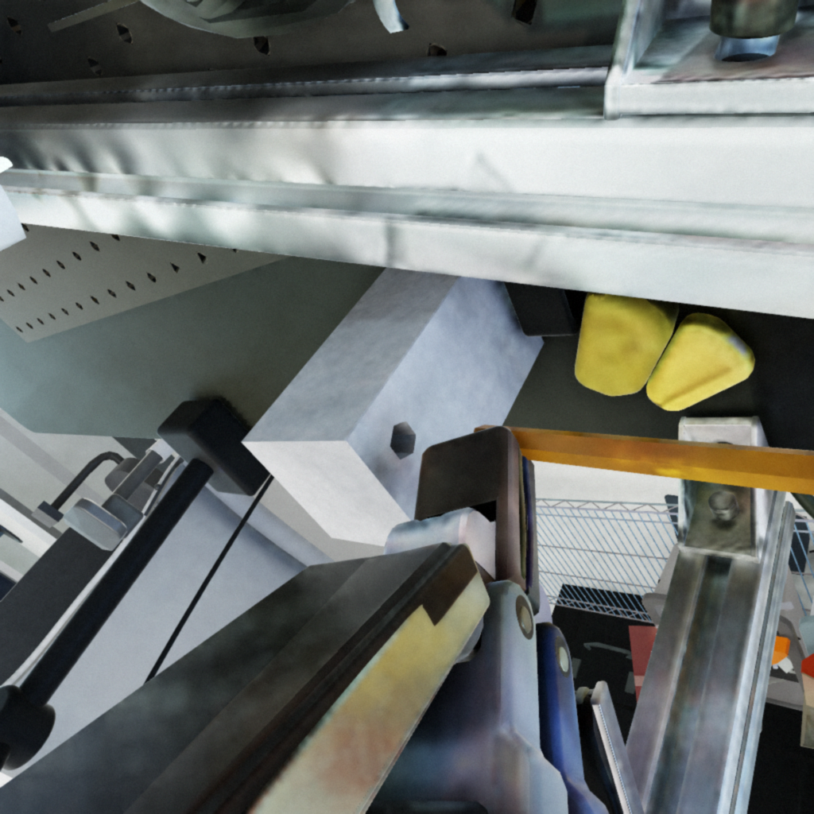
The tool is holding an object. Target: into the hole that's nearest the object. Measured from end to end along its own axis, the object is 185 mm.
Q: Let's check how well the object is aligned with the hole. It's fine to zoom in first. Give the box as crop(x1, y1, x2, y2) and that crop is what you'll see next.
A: crop(300, 260, 600, 560)
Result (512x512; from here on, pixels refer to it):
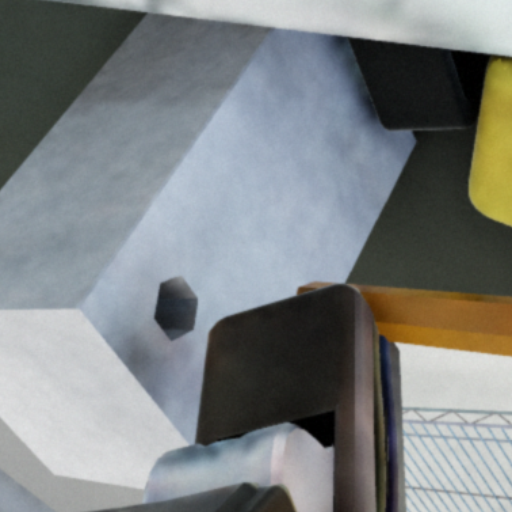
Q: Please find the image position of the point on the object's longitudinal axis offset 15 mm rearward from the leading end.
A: [398, 314]
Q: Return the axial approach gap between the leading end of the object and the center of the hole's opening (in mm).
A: 29.0
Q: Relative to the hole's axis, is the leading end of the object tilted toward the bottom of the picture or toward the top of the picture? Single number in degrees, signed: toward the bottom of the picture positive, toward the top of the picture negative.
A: -5
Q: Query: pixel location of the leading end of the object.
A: [305, 305]
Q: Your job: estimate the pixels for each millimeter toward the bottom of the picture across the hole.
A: 6.2
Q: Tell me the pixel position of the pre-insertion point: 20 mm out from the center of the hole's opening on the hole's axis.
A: [274, 307]
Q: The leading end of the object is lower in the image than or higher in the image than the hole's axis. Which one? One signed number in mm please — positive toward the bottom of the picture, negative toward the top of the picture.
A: -0.1
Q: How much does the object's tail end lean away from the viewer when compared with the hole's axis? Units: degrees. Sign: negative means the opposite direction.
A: -3
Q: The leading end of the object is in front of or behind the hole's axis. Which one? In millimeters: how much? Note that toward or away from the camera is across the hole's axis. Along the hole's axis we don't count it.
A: 4.7 mm in front
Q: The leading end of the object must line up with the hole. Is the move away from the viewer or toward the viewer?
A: Away
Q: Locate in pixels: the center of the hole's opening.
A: [176, 308]
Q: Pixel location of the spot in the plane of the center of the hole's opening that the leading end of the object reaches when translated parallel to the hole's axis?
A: [156, 307]
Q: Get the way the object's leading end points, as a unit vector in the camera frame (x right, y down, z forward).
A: [-0.70, -0.04, 0.71]
